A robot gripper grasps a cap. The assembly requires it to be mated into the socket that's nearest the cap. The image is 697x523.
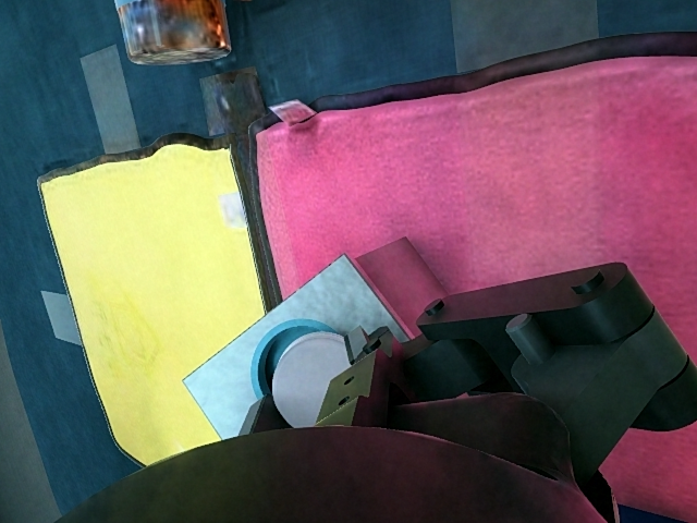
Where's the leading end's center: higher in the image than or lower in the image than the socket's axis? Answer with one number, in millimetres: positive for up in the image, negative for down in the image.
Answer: -0.9
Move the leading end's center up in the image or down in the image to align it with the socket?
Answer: up
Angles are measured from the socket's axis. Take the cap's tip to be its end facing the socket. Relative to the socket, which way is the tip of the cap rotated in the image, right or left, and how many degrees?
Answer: Left, 10 degrees
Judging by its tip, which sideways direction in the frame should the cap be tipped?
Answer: Right
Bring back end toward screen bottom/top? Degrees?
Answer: Toward screen top, 5°
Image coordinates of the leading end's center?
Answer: [322, 377]
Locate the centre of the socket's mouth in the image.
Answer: [302, 372]
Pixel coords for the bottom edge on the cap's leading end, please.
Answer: [321, 423]
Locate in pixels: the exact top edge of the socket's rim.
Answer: [302, 325]
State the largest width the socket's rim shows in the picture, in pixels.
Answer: 94 px
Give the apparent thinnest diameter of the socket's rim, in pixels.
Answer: 90 px
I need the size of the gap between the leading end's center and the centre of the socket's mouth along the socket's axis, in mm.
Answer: 5.8 mm
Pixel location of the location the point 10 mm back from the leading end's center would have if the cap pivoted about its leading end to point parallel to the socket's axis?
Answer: [316, 381]
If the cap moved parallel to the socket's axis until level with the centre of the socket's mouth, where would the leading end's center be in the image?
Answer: [325, 375]
